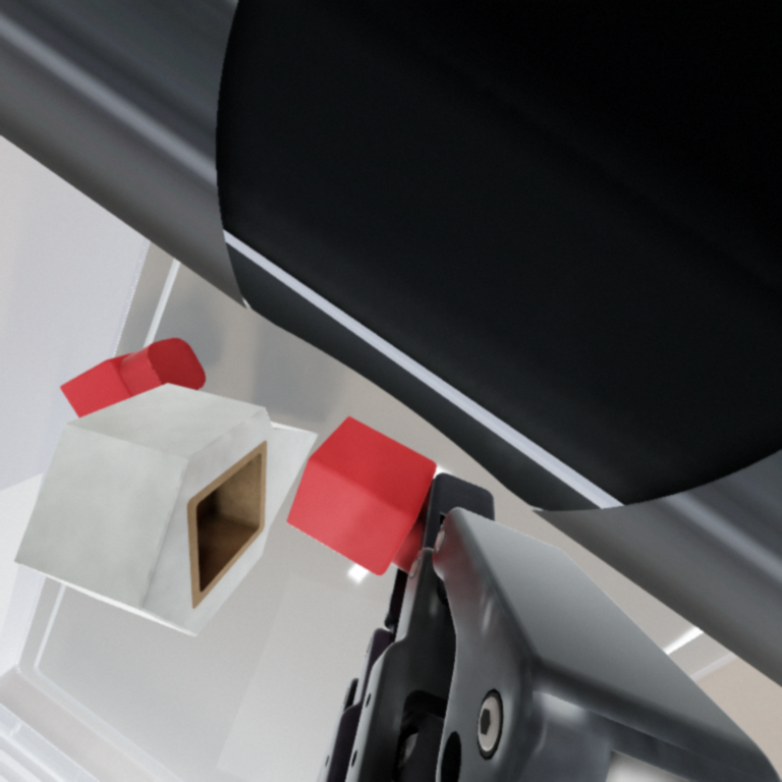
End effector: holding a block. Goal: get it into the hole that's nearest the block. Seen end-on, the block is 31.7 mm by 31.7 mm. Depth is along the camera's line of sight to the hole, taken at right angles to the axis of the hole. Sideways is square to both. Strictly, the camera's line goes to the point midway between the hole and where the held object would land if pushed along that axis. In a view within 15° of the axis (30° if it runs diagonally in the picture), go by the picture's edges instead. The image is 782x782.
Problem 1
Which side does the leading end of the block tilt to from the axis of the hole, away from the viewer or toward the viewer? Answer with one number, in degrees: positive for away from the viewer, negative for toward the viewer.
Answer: -9
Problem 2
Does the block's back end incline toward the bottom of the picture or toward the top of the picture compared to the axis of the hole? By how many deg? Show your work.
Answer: Leading end at [318, 467]
30 mm back along its center line: [391, 507]
If it were straight, that would be at [398, 488]
The difference has a component of 19.3 px toward the bottom of the picture
At about 2.93 px/mm, that's 19.3 / 2.93 = 6.6 mm
Its back end leans asin(6.6 / 30) = 13° that way, so its leading end points toward the top of the picture
So: Down, 13°
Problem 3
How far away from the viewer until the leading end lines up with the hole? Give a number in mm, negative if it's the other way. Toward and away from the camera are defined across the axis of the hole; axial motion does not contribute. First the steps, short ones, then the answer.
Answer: Leading end at [318, 467], hole at [232, 517]
Gap along the axis ≈ 23.9 mm
Pushed straight in, it lands at [259, 450]
Its miss has a component of 1.4 px away from the viewer
Scale that way ≈ 1.28 px/mm
Offset = 1.4 / 1.28 = 1.1 mm
So: -1.1
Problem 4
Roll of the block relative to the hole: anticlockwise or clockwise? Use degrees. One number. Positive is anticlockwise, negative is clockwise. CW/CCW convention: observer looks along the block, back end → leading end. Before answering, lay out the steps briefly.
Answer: Across its leading end, its midline runs from [307, 496] to [331, 434]
Matched to the hole, that would run from [305, 498] to [332, 432]
So it's rolled about 5° anticlockwise
So: 5
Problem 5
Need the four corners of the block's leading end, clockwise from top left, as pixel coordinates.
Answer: [349, 414], [326, 473], [285, 524], [308, 457]
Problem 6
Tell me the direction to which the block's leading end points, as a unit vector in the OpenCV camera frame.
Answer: [-0.88, -0.46, 0.12]
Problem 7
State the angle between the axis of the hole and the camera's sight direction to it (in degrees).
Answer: 63°
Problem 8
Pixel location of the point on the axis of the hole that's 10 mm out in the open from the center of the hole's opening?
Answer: [258, 525]
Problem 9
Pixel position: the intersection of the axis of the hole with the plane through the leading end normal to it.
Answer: [294, 537]
